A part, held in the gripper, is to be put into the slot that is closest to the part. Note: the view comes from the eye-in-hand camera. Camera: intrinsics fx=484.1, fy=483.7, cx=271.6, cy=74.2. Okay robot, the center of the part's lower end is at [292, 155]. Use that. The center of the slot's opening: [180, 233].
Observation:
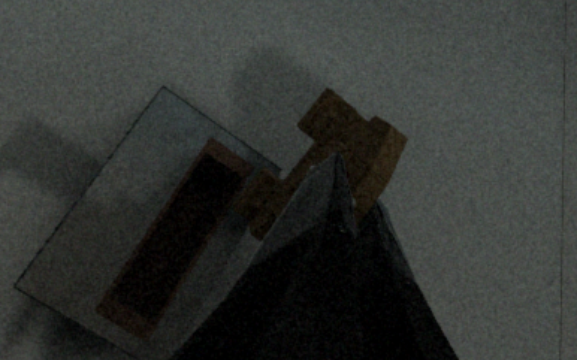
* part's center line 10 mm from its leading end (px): [301, 167]
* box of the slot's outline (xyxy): [109, 152, 243, 323]
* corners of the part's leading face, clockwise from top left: [326, 86], [352, 107], [259, 222], [232, 203]
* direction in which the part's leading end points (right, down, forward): [-0.22, -0.19, 0.96]

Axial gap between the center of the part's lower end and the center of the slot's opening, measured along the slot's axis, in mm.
Hard to tell when looking along the axis: probably 8 to 25 mm. A look from the side would settle it.
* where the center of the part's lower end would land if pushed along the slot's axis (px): [272, 157]

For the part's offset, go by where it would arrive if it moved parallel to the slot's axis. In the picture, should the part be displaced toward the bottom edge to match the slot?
Yes

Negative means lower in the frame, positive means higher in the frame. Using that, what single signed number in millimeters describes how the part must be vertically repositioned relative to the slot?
-27.9 mm

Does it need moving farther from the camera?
No.

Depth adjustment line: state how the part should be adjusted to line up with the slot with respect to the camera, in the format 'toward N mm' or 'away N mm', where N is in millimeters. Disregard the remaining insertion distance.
toward 26.9 mm

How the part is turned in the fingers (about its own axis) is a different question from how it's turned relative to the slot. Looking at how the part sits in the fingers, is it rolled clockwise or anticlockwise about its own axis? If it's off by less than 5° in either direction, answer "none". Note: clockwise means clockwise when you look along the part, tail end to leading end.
none

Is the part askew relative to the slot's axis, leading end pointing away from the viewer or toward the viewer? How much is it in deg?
2.7° away

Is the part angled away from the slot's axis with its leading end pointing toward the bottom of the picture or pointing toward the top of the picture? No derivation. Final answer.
up
